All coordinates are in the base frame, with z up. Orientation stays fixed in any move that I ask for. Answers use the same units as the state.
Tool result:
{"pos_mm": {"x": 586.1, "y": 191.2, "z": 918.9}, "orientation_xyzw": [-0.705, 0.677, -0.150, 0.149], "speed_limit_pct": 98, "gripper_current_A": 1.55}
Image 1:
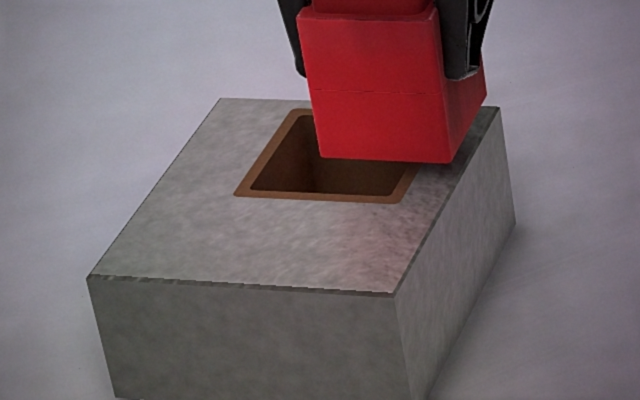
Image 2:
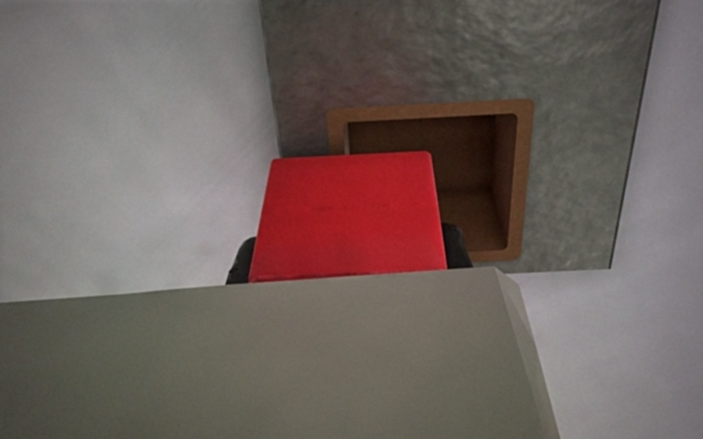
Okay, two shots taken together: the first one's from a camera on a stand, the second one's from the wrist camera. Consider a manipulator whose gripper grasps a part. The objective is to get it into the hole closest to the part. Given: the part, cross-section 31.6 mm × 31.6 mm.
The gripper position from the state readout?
{"x": 586.1, "y": 191.2, "z": 918.9}

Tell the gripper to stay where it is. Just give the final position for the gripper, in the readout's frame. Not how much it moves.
{"x": 586.1, "y": 191.2, "z": 918.9}
